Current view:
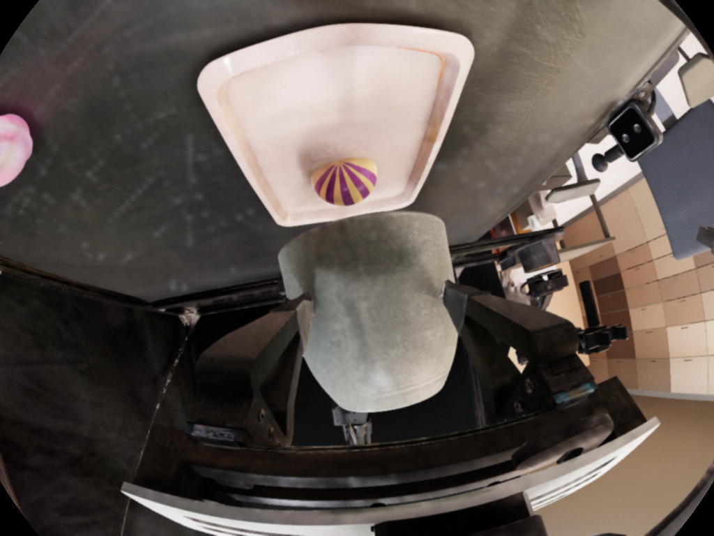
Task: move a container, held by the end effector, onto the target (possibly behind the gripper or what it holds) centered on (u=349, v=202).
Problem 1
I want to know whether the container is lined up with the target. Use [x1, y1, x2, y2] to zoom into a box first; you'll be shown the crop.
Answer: [210, 80, 470, 340]
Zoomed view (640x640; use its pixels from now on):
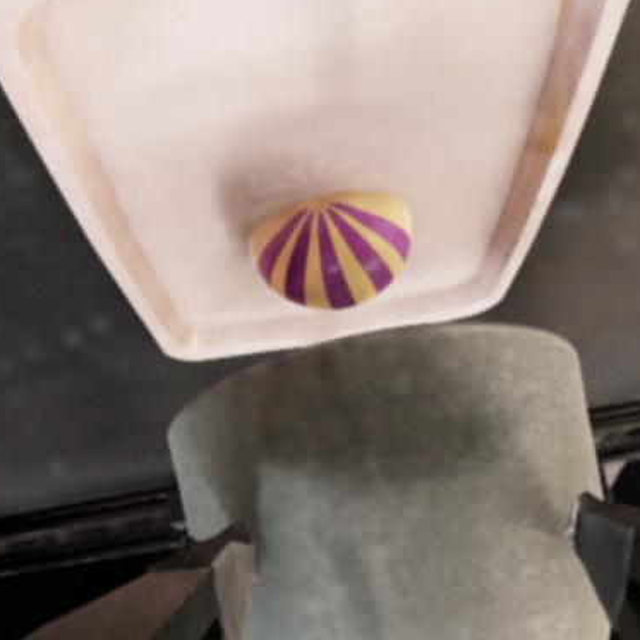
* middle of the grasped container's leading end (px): [376, 405]
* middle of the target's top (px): [344, 301]
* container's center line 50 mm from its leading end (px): [408, 570]
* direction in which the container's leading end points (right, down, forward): [-0.18, -0.96, 0.21]
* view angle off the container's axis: 74°
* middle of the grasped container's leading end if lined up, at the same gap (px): [368, 416]
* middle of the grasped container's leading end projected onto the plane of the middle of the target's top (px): [352, 287]
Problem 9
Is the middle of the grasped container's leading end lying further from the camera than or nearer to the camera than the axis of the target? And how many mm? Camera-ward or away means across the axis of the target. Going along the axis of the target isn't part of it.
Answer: nearer, 9 mm
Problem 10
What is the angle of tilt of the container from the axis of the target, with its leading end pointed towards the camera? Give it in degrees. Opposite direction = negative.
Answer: 1
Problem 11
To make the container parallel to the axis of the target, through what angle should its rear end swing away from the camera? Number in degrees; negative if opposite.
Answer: -1
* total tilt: 1°
